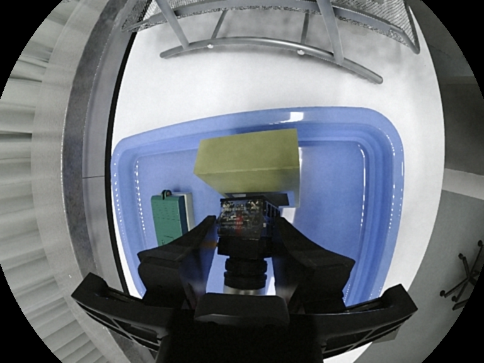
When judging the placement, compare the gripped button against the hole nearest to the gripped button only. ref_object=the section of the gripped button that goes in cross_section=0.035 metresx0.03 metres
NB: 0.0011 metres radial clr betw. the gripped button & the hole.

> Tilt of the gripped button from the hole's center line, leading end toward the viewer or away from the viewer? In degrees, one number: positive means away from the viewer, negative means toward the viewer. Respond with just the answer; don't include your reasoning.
-1
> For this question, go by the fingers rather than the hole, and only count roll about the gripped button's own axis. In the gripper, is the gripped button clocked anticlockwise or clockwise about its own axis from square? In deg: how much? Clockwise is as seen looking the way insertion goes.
anticlockwise, 28 degrees
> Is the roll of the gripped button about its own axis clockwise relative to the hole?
no
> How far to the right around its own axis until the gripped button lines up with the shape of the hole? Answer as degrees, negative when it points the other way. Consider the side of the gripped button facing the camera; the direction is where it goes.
12
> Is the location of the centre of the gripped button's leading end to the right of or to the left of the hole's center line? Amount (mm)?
left, 9 mm
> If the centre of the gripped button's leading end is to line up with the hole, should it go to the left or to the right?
right
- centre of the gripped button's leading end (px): (250, 202)
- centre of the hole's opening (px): (263, 200)
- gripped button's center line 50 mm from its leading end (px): (245, 271)
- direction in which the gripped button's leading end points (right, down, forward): [0.07, -0.94, 0.35]
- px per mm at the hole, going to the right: 1.4
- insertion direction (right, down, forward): [0.08, -0.93, 0.37]
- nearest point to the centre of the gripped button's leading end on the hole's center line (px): (262, 203)
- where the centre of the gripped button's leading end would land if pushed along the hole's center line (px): (250, 200)
